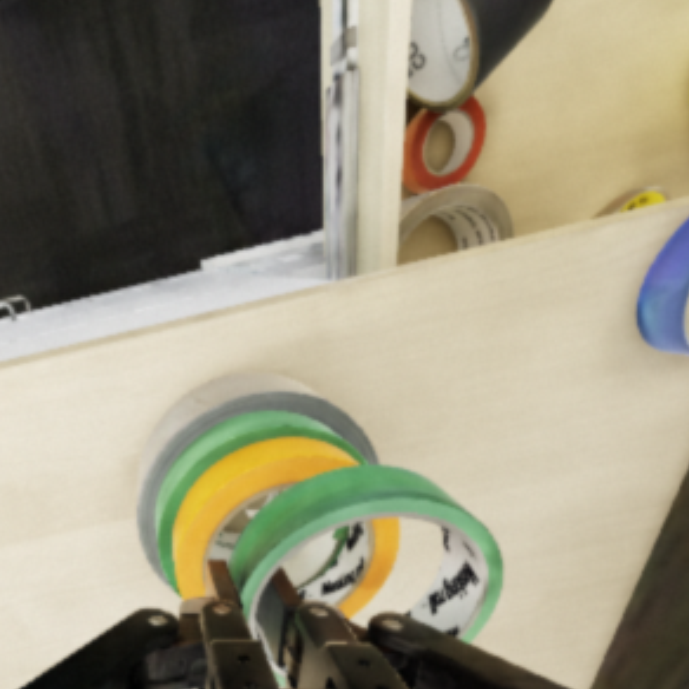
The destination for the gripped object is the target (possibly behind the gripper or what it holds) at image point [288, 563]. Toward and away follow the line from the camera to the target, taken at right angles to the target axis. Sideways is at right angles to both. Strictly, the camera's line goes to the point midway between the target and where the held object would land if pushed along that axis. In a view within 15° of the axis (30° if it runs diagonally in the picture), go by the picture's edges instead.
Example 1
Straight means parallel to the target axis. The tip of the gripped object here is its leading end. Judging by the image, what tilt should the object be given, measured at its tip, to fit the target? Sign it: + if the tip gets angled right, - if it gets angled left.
-4°
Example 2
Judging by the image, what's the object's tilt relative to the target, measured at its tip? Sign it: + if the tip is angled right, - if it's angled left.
4°
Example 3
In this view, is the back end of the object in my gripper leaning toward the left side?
Yes
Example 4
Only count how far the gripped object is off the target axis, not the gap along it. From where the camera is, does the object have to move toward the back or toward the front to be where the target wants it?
back
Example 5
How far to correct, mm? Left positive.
17.4 mm
